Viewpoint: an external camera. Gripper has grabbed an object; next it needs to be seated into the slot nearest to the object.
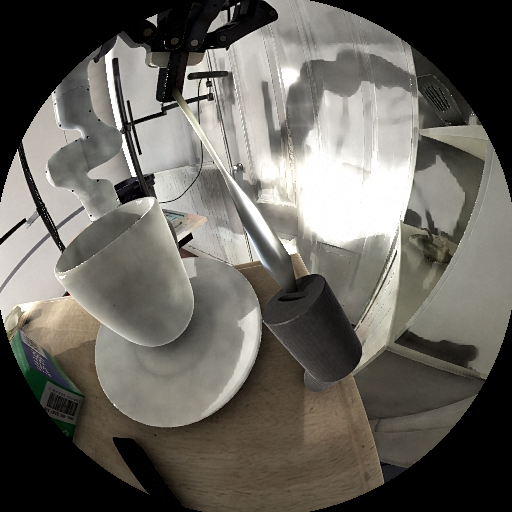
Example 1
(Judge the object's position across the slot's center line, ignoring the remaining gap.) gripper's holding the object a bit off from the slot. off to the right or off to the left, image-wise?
to the right
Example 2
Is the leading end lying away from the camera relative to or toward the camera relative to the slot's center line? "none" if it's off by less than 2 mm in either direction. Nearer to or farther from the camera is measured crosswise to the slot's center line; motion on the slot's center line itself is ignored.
none
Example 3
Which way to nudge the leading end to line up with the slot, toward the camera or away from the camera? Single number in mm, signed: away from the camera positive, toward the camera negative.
-1.0
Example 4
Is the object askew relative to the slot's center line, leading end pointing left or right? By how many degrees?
6.7° left
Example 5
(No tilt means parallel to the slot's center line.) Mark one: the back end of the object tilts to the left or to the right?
right
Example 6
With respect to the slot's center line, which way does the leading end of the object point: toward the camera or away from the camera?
Toward
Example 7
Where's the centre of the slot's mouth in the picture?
[292, 297]
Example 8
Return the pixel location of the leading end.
[292, 292]
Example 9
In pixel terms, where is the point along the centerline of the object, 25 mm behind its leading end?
[265, 243]
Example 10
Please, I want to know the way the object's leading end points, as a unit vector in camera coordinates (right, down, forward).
[0.49, 0.87, 0.06]
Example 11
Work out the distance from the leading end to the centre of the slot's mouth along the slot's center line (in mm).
1.4
